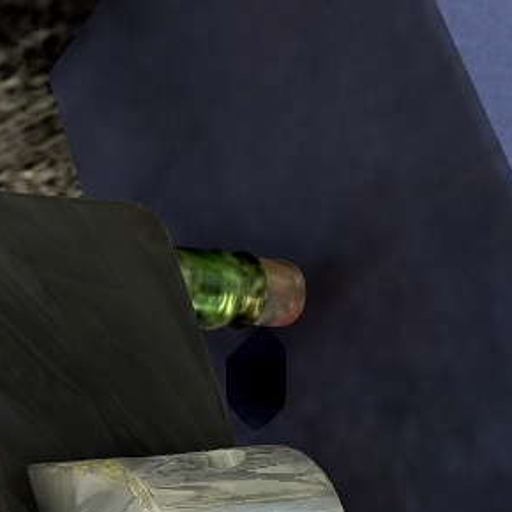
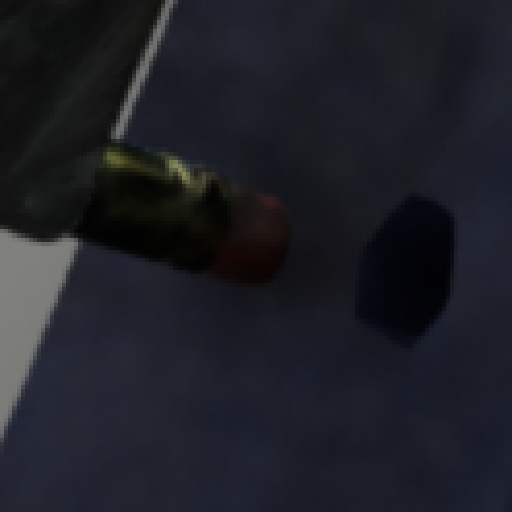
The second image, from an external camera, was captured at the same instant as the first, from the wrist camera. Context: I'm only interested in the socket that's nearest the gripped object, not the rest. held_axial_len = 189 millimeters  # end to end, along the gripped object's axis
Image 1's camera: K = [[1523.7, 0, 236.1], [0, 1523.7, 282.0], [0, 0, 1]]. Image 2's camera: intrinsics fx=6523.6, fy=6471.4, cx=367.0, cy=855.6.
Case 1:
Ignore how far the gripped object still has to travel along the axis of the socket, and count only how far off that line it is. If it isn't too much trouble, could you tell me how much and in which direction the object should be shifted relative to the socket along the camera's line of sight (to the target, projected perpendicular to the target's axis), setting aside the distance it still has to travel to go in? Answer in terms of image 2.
11 mm toward the camera
